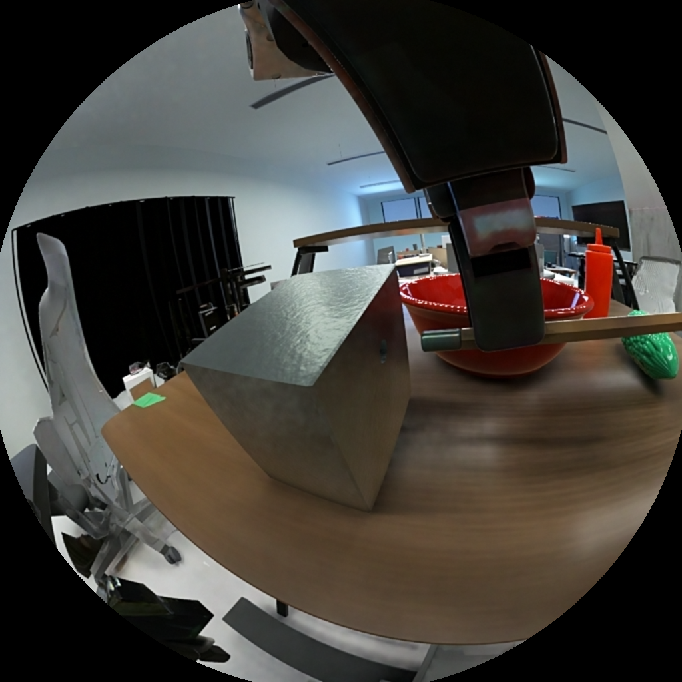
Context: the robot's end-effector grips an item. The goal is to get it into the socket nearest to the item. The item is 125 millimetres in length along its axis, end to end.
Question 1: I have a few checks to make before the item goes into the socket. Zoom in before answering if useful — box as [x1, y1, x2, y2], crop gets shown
[350, 290, 480, 420]
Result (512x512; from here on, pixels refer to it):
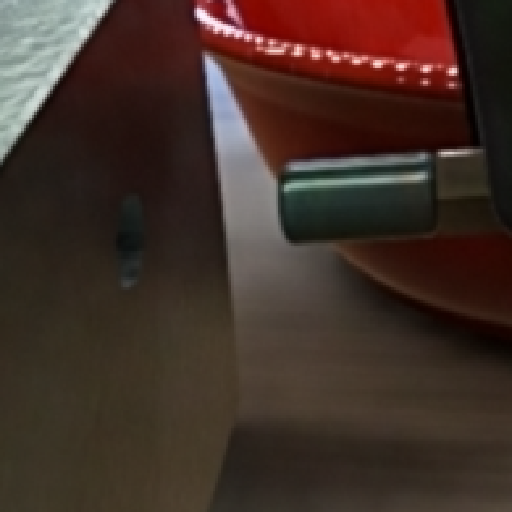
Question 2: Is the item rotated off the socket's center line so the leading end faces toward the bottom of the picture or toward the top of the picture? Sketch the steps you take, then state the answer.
Leading end at (283, 204)
10 mm back along its center line: (402, 196)
If it were straight, that would be at (402, 208)
The difference has a component of 11.5 px toward the top of the picture
At about 12.4 px/mm, that's 11.5 / 12.4 = 0.9 mm
Its back end leans asin(0.9 / 10) = 5° that way, so its leading end points toward the bottom of the picture
Answer: Down
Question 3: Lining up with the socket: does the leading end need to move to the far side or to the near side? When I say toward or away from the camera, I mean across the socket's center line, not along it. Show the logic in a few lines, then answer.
Leading end at (283, 204), socket at (131, 240)
Gap along the axis ≈ 11.2 mm
Pushed straight in, it lands at (154, 201)
Its miss has a component of 22.0 px to the far side
Scale that way ≈ 3.4 px/mm
Offset = 22.0 / 3.4 = 6.5 mm
Answer: Near side
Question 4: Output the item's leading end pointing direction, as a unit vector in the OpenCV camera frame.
[-0.87, 0.07, 0.49]
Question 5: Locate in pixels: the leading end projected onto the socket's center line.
(270, 246)
